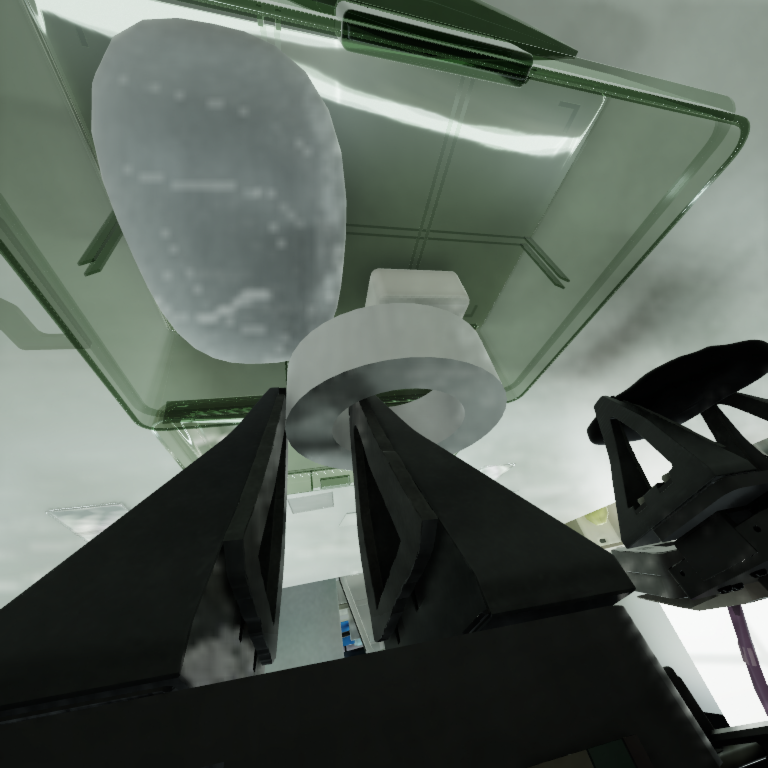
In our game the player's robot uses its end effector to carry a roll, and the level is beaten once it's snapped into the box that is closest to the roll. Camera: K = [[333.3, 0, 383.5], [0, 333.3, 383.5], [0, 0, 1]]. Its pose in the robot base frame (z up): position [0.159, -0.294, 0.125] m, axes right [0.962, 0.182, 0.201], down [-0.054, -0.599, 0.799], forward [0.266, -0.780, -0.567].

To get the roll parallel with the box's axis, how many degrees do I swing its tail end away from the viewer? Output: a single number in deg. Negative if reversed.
4
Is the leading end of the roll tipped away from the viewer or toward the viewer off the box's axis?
away
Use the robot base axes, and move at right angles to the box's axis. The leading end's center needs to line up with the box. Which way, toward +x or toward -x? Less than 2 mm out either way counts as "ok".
-x
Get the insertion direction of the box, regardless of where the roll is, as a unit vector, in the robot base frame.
[0.00, 0.00, -1.00]
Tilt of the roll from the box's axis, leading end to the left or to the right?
right
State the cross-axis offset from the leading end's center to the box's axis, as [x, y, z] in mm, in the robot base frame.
[-6.1, 23.6, 0.0]
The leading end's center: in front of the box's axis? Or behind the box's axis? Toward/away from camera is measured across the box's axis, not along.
behind
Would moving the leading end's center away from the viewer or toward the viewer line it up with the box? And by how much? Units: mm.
toward, 24 mm
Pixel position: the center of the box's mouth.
(380,314)
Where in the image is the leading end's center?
(388,375)
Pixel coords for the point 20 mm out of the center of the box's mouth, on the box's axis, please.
(395,365)
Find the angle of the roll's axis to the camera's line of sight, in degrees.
51°
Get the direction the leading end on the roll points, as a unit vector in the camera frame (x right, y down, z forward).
[-0.15, -0.77, 0.62]
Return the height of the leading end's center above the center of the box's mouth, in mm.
5 mm
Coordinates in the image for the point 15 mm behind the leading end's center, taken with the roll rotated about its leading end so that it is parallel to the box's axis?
(398,412)
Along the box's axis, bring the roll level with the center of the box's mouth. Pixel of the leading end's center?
(385,364)
